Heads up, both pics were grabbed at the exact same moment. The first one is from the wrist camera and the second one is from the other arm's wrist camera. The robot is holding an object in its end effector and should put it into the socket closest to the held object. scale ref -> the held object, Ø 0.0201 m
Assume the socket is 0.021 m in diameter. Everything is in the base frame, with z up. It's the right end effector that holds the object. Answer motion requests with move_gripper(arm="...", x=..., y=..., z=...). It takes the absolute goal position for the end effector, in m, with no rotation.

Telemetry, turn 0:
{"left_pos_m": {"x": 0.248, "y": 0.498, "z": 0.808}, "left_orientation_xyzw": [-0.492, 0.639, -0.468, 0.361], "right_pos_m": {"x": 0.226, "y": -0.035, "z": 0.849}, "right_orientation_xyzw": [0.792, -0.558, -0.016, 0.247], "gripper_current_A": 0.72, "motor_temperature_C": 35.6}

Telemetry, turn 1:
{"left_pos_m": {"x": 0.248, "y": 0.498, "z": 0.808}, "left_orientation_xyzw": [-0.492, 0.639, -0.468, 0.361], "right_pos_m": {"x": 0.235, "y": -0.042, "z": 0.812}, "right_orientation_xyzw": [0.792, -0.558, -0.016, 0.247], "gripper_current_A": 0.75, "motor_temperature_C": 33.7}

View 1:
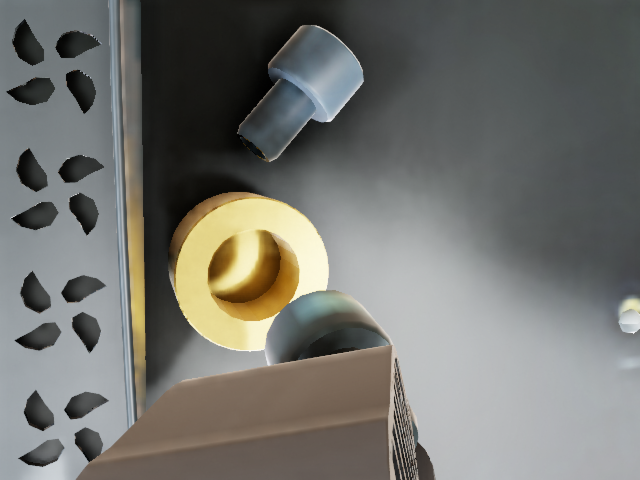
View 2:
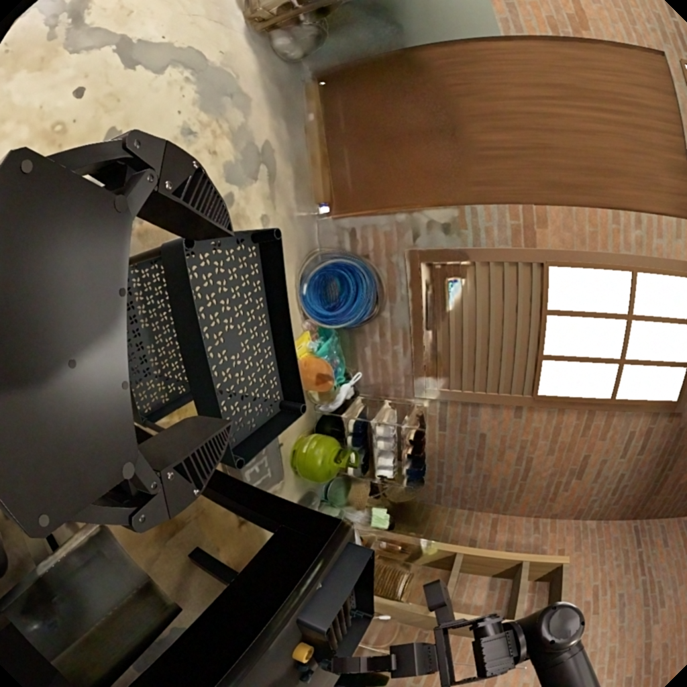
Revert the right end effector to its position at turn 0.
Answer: move_gripper(arm="right", x=0.226, y=-0.035, z=0.849)
